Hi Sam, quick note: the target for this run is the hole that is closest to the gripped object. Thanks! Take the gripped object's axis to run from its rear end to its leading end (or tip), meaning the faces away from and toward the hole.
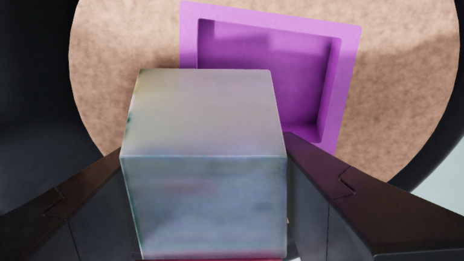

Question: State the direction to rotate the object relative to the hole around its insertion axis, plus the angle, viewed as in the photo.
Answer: clockwise, 7.3°
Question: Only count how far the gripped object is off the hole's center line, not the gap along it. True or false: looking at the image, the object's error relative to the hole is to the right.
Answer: False
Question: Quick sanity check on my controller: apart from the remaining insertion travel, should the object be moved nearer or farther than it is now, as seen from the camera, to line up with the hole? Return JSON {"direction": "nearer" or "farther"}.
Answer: {"direction": "nearer"}
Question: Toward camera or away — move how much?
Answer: 8 mm toward the camera.
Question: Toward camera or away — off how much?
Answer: 8 mm away from the camera.
